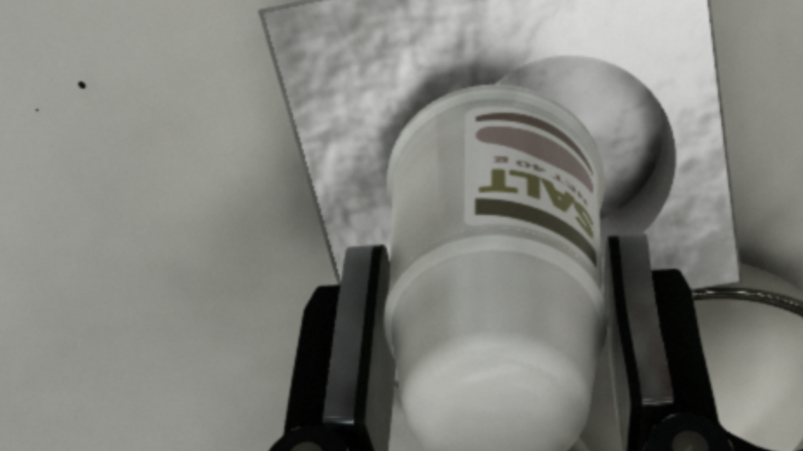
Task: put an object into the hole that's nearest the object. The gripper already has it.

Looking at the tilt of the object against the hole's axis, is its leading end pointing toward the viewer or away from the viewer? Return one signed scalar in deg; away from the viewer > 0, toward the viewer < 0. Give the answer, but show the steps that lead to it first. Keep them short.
If it were straight, the object would be seen about 17° from end-on
It's seen about 30° from end-on
Its rear end leans 30 - 17 = 13° away from the viewer, so its leading end points toward the viewer
Answer: -13
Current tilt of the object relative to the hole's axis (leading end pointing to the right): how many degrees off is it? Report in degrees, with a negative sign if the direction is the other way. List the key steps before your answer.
Leading end at (495, 183)
50 mm back along its center line: (492, 335)
If it were straight, that would be at (477, 275)
The difference has a component of 17.6 px to the right
At about 6.12 px/mm, that's 17.6 / 6.12 = 2.9 mm
Its rear end leans asin(2.9 / 50) = 3° that way, so its leading end points to the left
Answer: -3
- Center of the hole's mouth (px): (567, 163)
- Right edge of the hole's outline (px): (675, 170)
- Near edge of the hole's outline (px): (576, 55)
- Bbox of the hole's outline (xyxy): [460, 55, 675, 263]
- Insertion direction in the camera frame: [0.07, -0.37, 0.93]
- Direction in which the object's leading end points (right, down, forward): [0.02, -0.57, 0.82]
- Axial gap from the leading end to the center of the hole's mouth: 19.8 mm
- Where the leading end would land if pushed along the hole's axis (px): (500, 158)
